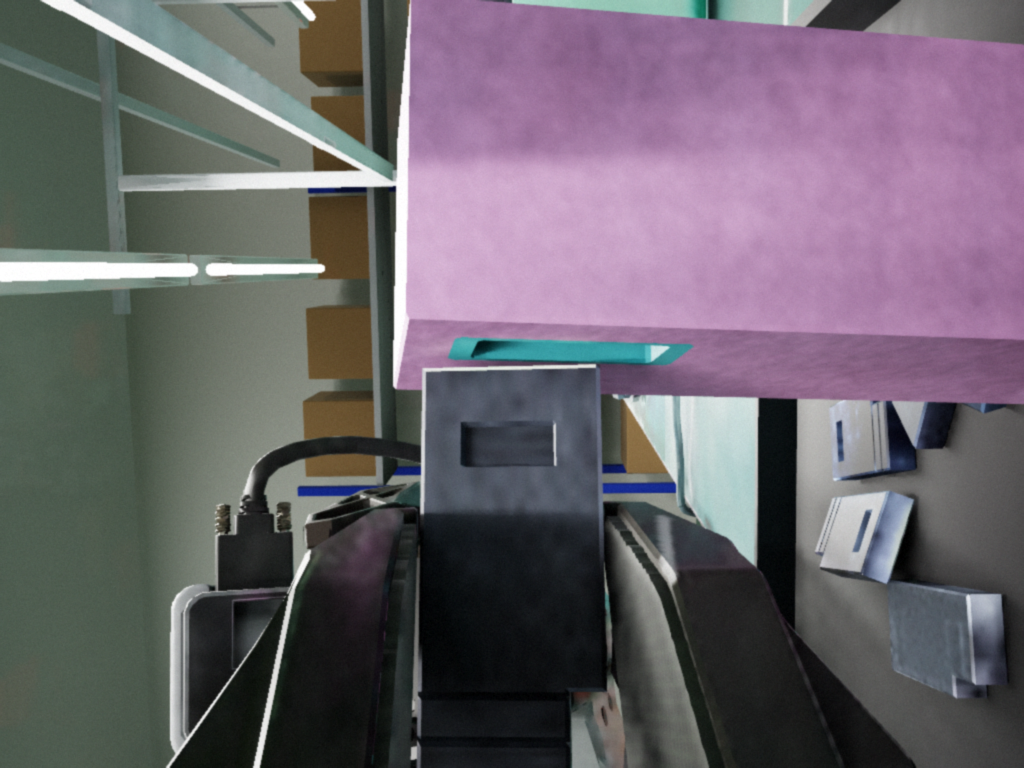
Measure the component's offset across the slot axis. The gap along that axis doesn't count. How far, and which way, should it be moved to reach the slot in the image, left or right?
6.1 mm right

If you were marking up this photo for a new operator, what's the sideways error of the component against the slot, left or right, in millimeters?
Left, 6.1 mm
